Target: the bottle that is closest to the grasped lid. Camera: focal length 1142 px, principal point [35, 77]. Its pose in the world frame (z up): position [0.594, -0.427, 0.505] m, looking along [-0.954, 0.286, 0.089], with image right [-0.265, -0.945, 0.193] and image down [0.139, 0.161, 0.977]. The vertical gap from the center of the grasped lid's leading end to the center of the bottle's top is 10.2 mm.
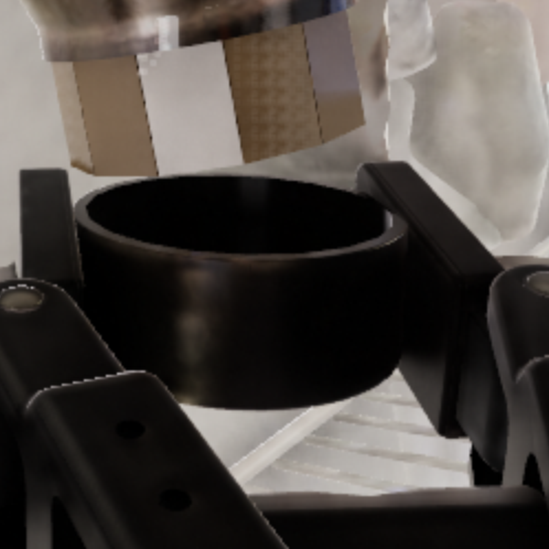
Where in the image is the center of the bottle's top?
[217, 139]
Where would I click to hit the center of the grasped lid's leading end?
[235, 209]
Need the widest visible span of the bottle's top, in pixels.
294 px
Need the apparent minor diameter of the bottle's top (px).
51 px
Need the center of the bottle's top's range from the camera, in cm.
15.2 cm
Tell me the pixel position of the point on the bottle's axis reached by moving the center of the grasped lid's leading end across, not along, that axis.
[231, 215]
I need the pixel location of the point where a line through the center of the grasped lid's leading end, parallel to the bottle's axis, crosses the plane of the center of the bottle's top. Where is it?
[222, 135]
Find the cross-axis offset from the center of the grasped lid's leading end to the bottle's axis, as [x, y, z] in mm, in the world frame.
[2.6, 0.3, 0.0]
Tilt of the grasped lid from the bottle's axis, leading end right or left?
right
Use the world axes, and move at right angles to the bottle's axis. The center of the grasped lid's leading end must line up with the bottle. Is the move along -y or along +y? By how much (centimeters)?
+y, 0.03 cm
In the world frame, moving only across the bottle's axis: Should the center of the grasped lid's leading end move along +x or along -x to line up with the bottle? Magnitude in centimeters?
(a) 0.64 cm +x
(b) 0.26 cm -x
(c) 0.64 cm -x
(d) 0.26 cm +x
d
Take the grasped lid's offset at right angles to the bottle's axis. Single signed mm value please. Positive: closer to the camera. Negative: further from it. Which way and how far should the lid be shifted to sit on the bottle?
2.6
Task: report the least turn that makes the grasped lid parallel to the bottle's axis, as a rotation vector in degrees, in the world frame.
[11, 0, 0]
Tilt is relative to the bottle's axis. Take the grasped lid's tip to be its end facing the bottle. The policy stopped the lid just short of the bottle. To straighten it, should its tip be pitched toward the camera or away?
Its tip should be pitched away from the camera.
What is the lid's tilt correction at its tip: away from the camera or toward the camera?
The tip needs 2° away from the camera.
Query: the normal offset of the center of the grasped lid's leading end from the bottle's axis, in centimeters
0.27 cm
